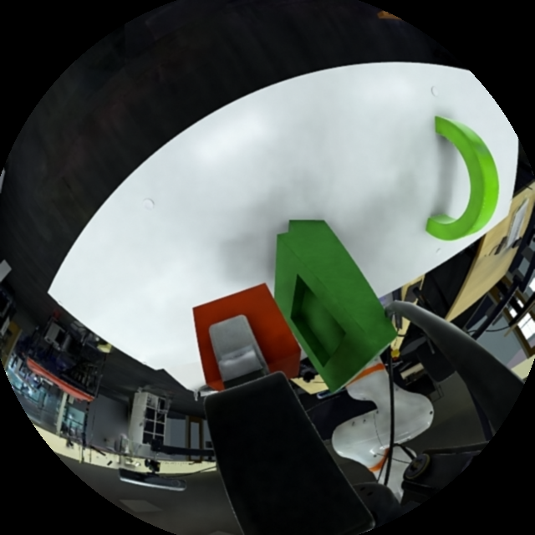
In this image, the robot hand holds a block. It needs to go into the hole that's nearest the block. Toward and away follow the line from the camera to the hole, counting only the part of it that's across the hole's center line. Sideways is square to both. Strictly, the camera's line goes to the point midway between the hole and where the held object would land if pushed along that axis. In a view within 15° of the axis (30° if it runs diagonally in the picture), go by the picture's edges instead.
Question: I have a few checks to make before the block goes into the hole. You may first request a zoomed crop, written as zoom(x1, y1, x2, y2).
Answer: zoom(180, 210, 410, 440)
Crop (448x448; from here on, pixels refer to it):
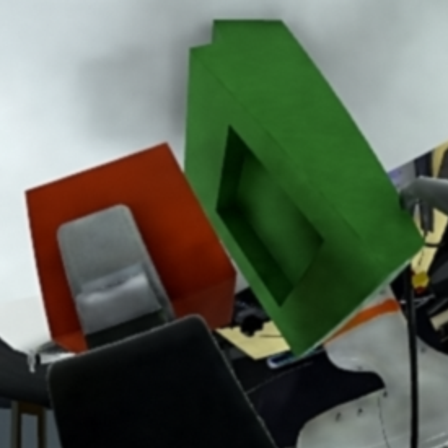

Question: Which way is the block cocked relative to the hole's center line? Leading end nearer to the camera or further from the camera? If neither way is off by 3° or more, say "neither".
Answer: nearer

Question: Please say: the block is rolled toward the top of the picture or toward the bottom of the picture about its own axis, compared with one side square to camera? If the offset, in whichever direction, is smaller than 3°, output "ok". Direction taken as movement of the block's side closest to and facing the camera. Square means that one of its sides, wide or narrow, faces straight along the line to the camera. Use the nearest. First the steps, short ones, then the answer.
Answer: Across its leading end, its midline runs from (174, 185) to (234, 302)
Square to the camera, that would run from (174, 171) to (229, 306)
So it's rolled about 27° toward the top of the picture
=> up

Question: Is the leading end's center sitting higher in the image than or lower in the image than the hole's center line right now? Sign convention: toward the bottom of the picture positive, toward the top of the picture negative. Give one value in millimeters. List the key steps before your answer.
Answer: Leading end at (201, 239), hole at (257, 222)
Gap along the axis ≈ 22.1 mm
Pushed straight in, it lands at (255, 216)
Its miss has a component of 6.4 px toward the top of the picture
Scale that way ≈ 2.69 px/mm
Offset = 6.4 / 2.69 = 2.4 mm
=> -2.4
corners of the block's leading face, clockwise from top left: (167, 140), (238, 272), (231, 323), (180, 218)
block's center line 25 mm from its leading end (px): (133, 265)
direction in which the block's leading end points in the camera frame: [0.93, -0.31, 0.20]
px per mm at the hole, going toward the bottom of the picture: 2.7
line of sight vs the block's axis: 81°
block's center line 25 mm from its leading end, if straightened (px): (133, 265)
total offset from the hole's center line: 2.4 mm
